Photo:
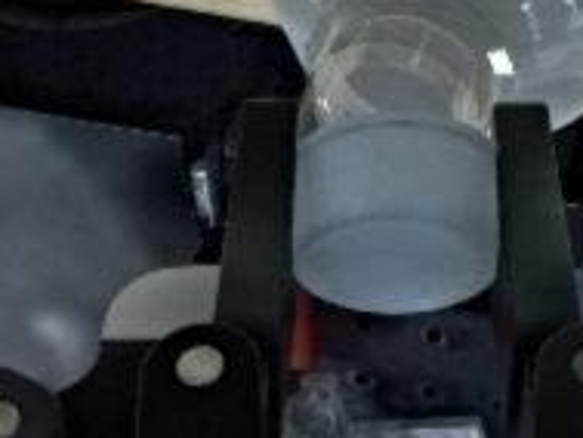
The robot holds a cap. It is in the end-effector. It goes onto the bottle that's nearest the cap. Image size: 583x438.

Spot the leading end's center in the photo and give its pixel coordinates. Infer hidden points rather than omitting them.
(397, 176)
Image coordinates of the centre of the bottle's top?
(389, 125)
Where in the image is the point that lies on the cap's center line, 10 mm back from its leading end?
(396, 248)
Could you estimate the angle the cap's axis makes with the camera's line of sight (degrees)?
58 degrees
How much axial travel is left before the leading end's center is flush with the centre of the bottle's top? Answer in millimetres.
10.3 mm
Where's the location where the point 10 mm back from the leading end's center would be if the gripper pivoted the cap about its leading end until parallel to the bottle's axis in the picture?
(377, 226)
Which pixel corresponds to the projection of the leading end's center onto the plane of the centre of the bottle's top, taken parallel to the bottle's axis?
(415, 130)
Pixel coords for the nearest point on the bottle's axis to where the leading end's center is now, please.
(369, 171)
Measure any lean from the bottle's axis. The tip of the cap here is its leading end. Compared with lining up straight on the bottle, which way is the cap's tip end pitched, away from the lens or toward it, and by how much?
Toward the lens, 17°
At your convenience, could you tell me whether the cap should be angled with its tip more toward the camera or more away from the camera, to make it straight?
Away
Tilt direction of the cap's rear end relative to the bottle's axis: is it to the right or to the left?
right
